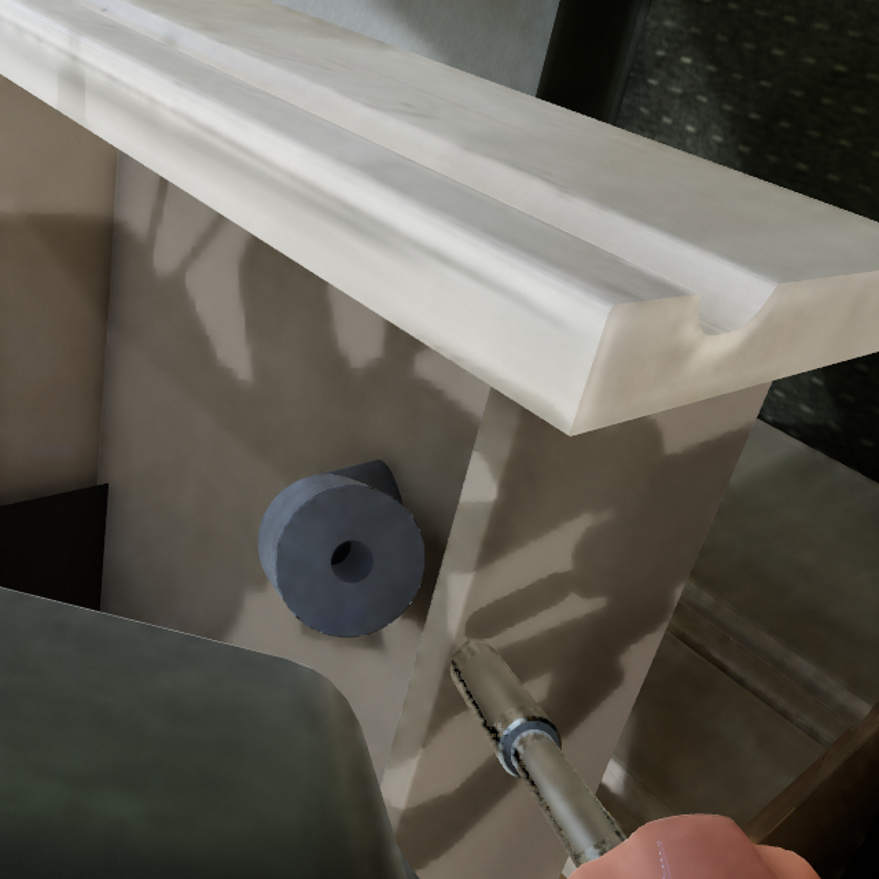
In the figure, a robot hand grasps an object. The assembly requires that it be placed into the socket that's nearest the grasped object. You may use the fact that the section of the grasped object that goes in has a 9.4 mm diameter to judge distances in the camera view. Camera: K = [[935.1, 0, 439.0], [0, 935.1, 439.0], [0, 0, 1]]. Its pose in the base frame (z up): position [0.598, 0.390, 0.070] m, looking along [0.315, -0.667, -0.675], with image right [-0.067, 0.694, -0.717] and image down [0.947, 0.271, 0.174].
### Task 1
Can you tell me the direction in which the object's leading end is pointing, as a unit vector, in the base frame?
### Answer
[0.23, -0.81, -0.54]
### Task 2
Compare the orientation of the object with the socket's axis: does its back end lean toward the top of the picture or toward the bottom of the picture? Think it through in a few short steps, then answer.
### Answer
Leading end at [462, 647]
50 mm back along its center line: [539, 761]
If it were straight, that would be at [577, 737]
The difference has a component of 20.8 px toward the bottom of the picture
At about 7.1 px/mm, that's 20.8 / 7.1 = 2.9 mm
Its back end leans asin(2.9 / 50) = 3° that way, so its leading end points toward the top of the picture
So: down
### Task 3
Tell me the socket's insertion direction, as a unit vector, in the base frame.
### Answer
[0.28, -0.85, -0.44]
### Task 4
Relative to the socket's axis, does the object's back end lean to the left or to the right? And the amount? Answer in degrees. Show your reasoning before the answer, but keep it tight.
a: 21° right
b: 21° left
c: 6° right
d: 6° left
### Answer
Leading end at [462, 647]
50 mm back along its center line: [539, 761]
If it were straight, that would be at [577, 737]
The difference has a component of 37.0 px to the left
At about 6.64 px/mm, that's 37.0 / 6.64 = 5.6 mm
Its back end leans asin(5.6 / 50) = 6° that way, so its leading end points to the right
So: d
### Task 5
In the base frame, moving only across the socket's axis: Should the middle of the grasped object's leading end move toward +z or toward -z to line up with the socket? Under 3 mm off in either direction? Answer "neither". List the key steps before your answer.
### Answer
Move to the right ≈ 0.2 mm, along [0.02, 0.46, -0.89]
Move toward the bottom of the picture ≈ 0.1 mm, along [0.96, 0.24, 0.15]
z: 0.2 × -0.89 + 0.1 × 0.15 = -0.2 mm
So: neither
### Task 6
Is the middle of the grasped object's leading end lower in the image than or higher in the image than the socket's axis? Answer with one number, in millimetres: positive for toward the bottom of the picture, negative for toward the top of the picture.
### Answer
-0.1
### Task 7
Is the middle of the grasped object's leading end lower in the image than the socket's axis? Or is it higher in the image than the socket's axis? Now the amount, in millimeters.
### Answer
0.1 mm higher
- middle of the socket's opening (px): [352, 561]
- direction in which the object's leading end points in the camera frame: [-0.19, -0.10, 0.98]
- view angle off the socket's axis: 15°
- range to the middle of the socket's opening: 27.7 cm
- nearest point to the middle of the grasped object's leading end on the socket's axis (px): [463, 647]
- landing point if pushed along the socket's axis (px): [351, 561]
